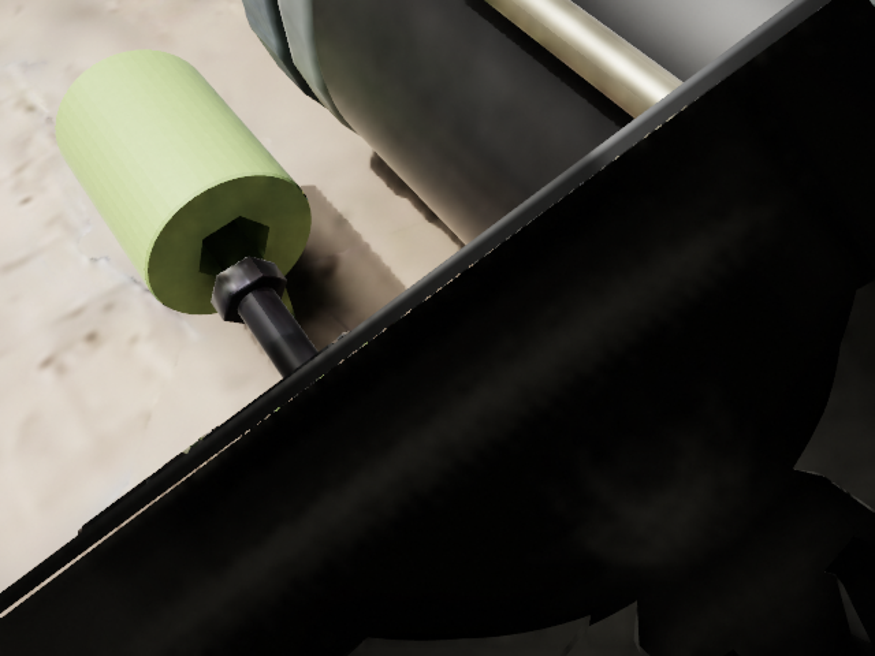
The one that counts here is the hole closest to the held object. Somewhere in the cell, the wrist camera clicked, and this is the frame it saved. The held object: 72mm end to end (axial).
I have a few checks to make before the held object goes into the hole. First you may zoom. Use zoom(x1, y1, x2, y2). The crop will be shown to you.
zoom(150, 170, 400, 420)
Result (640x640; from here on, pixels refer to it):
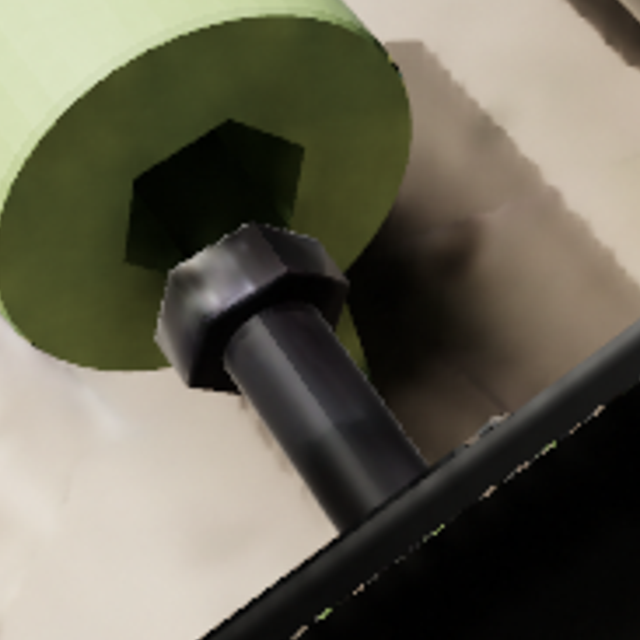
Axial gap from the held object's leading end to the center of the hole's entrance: 3.8 mm
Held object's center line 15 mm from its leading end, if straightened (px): [341, 429]

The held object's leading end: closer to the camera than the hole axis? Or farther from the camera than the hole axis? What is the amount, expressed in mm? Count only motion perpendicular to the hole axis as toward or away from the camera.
Farther, 3.6 mm
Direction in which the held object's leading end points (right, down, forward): [-0.58, -0.72, 0.38]
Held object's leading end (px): [233, 284]

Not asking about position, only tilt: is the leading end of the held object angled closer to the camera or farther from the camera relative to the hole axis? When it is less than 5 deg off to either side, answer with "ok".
ok

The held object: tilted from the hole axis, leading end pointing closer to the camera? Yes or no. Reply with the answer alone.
Yes
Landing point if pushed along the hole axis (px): [208, 250]
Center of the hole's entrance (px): [215, 203]
